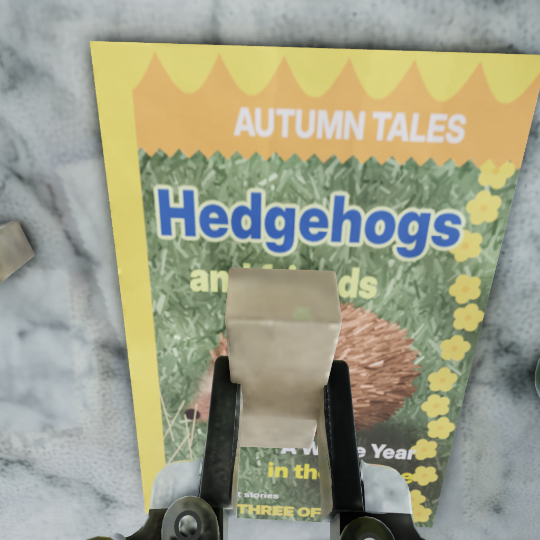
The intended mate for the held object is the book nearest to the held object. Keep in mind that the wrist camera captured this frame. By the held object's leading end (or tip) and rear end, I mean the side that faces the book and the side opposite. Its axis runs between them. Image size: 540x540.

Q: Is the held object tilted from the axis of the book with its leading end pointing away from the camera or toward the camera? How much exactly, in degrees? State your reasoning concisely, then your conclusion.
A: Leading end at [277, 350]
10 mm back along its center line: [277, 381]
If it were straight, that would be at [276, 370]
The difference has a component of 12.8 px away from the camera
At about 2.96 px/mm, that's 12.8 / 2.96 = 4.3 mm
Its rear end leans asin(4.3 / 10) = 25° that way, so its leading end points toward the camera
=> toward, 25 degrees
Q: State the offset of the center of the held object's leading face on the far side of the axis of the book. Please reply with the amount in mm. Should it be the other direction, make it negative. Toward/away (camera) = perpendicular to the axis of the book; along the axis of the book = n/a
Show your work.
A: Leading end at [277, 350], book at [297, 337]
Gap along the axis ≈ 30.0 mm
Pushed straight on, it lands at [279, 303]
Its miss has a component of 33.8 px toward the camera
Scale that way ≈ 2.41 px/mm
Offset = 33.8 / 2.41 = 14.0 mm
=> -14.0
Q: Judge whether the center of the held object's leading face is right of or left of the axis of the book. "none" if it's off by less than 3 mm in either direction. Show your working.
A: Leading end at [277, 350], book at [297, 337]
Gap along the axis ≈ 30.0 mm
Pushed straight on, it lands at [279, 303]
Its miss has a component of 17.9 px left
Scale that way ≈ 2.75 px/mm
Offset = 17.9 / 2.75 = 6.5 mm
=> left
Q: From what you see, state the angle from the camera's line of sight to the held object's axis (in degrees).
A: 59 degrees
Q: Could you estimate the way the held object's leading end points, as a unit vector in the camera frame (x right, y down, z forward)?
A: [0.01, -0.75, 0.66]
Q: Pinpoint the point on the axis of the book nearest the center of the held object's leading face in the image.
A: [299, 389]
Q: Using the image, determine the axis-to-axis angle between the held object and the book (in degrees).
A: 26 degrees
